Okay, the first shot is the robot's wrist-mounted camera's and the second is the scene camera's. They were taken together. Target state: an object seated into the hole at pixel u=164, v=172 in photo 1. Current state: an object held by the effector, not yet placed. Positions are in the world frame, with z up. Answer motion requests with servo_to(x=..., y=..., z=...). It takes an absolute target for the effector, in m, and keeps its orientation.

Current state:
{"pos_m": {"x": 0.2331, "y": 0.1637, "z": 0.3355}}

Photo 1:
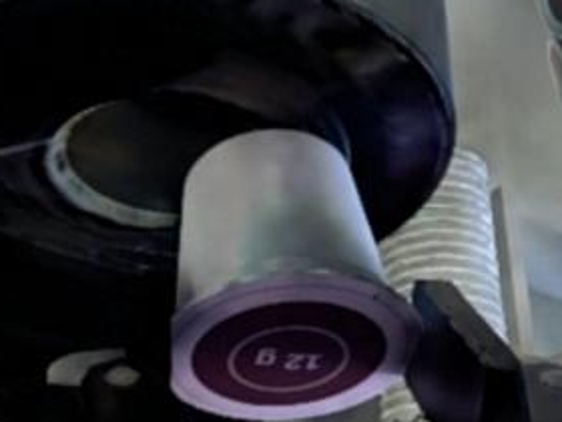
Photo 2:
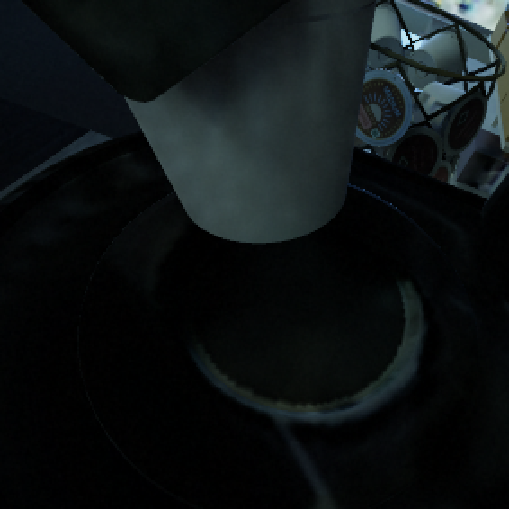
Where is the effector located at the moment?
{"x": 0.2331, "y": 0.1637, "z": 0.3355}

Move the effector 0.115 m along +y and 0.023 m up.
servo_to(x=0.2331, y=0.2787, z=0.3585)
